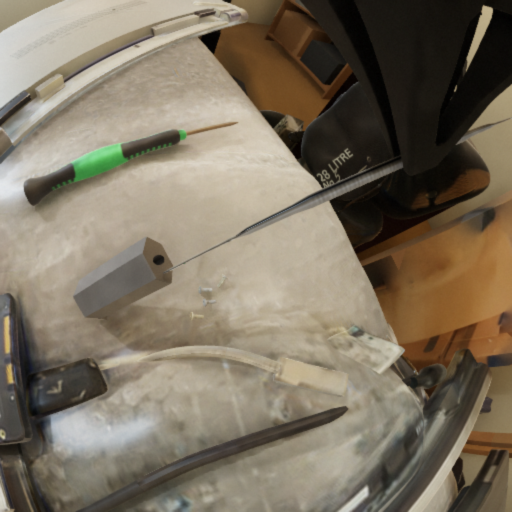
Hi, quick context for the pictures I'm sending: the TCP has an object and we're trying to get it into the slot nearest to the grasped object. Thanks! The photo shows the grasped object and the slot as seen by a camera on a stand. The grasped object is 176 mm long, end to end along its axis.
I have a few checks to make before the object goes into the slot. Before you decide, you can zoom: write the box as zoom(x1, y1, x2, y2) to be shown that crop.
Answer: zoom(130, 210, 240, 320)
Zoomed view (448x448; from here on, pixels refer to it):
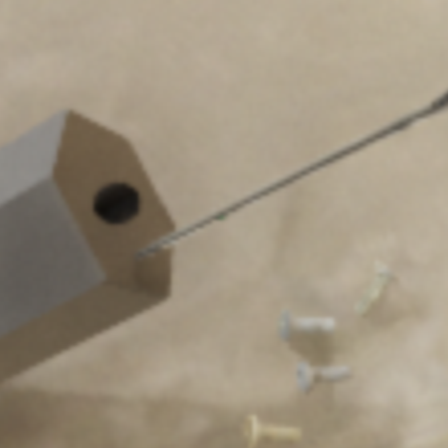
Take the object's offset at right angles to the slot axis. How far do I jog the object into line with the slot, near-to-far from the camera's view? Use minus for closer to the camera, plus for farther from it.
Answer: +2.1 mm
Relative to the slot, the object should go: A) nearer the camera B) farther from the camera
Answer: B
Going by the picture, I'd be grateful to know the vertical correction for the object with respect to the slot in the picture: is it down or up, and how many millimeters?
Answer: Up, 4.8 mm
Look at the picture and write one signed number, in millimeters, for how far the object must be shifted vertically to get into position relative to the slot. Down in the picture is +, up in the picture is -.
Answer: -4.8 mm
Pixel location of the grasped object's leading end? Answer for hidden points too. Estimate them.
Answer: (138, 255)
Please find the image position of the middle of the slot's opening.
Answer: (118, 203)
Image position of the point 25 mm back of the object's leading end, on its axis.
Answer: (394, 126)
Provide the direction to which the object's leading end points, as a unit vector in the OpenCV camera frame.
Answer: [-0.90, 0.42, 0.14]
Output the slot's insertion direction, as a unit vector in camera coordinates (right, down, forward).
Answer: [-0.90, 0.43, 0.13]
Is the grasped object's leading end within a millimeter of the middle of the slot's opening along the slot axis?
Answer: yes
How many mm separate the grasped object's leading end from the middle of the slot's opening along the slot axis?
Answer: 0.5 mm
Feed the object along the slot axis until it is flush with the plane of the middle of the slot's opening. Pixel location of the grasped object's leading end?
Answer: (133, 258)
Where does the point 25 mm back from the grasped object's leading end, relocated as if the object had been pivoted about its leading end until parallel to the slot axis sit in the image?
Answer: (394, 124)
